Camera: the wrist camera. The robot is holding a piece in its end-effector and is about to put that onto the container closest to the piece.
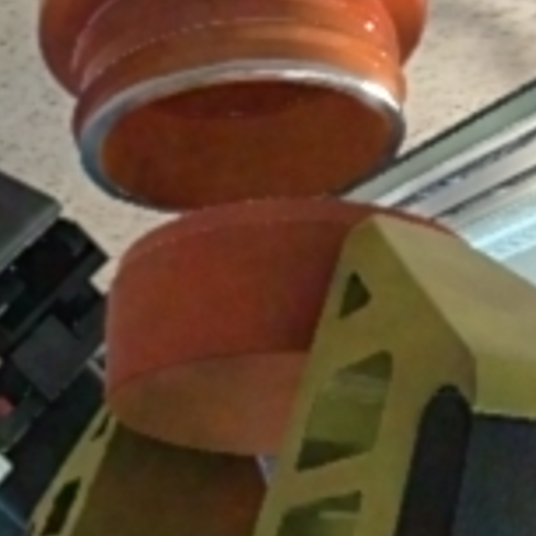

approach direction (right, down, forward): [-0.11, -0.94, 0.31]
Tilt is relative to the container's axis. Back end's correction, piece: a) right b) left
a
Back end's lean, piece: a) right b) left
b
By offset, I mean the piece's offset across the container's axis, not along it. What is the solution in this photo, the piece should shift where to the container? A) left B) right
A
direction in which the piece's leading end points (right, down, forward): [-0.01, -0.91, 0.41]
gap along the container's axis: 12.7 mm
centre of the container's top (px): (243, 156)
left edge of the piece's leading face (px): (119, 287)
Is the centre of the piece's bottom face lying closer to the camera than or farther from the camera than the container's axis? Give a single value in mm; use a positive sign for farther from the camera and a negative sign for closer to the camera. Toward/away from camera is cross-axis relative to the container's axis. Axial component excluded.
15.4
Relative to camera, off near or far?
Far
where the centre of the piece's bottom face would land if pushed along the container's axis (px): (290, 199)
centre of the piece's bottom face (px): (299, 285)
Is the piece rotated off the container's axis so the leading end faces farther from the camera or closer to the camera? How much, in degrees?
farther, 6°
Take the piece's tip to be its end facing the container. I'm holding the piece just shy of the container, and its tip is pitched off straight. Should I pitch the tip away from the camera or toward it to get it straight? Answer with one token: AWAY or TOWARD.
TOWARD
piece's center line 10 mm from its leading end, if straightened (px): (307, 356)
